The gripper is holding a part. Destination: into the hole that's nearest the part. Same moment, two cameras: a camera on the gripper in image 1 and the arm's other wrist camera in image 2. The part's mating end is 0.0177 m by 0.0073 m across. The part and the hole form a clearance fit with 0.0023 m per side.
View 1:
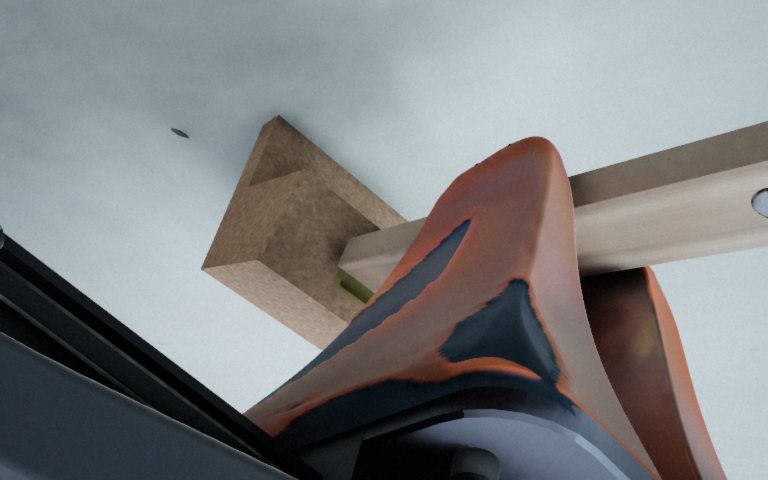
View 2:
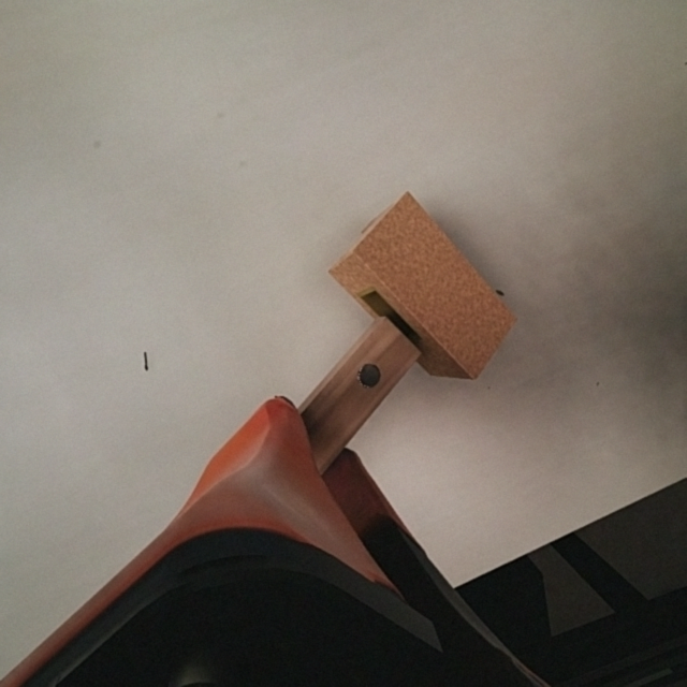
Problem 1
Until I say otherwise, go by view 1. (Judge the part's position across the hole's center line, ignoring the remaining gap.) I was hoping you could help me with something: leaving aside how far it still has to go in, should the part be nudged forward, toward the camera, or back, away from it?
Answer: back

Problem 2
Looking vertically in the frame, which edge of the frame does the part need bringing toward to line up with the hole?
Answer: The bottom edge

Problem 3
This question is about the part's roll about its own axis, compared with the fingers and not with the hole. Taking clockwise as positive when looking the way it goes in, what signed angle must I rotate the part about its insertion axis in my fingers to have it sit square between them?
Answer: 6°

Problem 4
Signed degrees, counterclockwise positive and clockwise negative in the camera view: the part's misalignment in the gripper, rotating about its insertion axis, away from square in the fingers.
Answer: 6°

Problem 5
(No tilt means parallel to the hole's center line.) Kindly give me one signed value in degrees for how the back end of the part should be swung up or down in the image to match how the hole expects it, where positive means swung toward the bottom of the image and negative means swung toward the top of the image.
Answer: +4°

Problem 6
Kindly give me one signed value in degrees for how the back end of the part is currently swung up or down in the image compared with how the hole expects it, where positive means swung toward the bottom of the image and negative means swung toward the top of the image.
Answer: -4°

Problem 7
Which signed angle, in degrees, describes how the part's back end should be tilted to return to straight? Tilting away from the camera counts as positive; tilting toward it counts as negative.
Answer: -3°

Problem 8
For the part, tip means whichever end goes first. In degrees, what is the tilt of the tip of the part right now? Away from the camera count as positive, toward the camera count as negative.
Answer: -3°

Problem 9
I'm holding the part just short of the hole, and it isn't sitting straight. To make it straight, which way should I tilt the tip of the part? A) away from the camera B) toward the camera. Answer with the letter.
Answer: A
